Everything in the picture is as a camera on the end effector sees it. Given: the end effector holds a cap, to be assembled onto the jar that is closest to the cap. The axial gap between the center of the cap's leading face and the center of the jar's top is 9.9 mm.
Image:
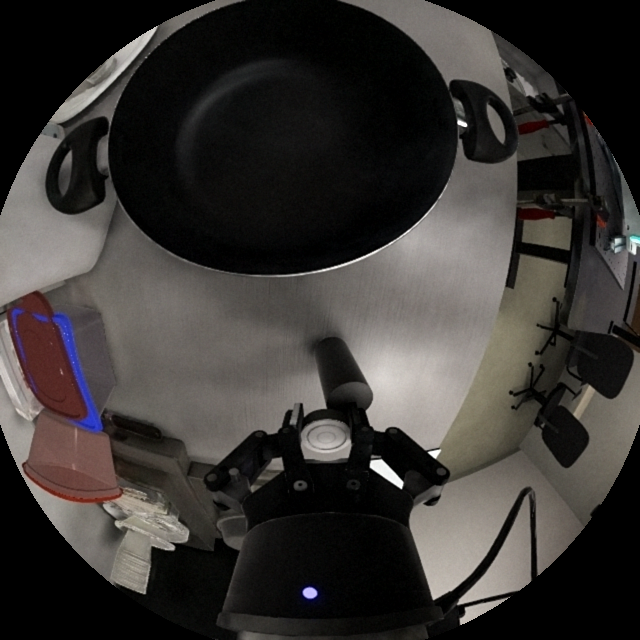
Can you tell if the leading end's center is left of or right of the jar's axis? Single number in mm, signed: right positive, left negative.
-24.9
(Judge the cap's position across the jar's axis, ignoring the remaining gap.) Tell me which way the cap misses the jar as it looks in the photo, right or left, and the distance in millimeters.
Left, 24.9 millimeters
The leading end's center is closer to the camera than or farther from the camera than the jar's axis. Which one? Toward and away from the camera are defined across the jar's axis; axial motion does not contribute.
farther
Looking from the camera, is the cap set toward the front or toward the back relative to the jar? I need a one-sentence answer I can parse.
It is set toward the back.
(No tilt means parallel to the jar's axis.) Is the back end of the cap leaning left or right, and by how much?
Left, 7°
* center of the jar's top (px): (350, 401)
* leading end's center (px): (325, 426)
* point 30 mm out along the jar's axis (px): (359, 427)
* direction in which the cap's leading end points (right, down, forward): [-0.01, -0.36, 0.93]
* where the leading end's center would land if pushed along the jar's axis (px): (324, 418)
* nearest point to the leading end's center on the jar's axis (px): (353, 409)
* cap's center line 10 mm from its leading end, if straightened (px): (327, 435)
